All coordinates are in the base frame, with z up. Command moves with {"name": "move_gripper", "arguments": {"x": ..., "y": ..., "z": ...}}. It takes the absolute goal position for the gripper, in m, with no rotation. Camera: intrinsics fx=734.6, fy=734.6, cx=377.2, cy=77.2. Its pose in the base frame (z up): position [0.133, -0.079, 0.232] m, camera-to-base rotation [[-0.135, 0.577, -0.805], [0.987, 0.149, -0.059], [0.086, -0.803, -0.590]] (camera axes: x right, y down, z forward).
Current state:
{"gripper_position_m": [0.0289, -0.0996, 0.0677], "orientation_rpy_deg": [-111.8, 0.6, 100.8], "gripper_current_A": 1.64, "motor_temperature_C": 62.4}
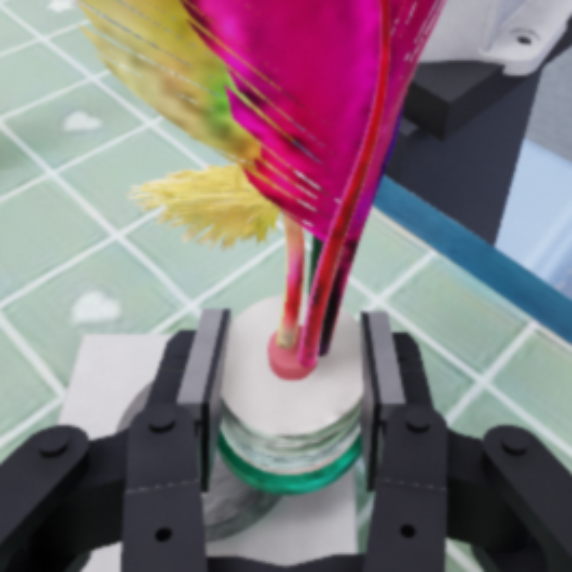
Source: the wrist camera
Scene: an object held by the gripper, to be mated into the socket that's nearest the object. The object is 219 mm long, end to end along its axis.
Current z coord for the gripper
0.0677
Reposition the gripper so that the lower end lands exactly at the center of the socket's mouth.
{"name": "move_gripper", "arguments": {"x": 0.0317, "y": -0.1224, "z": 0.0506}}
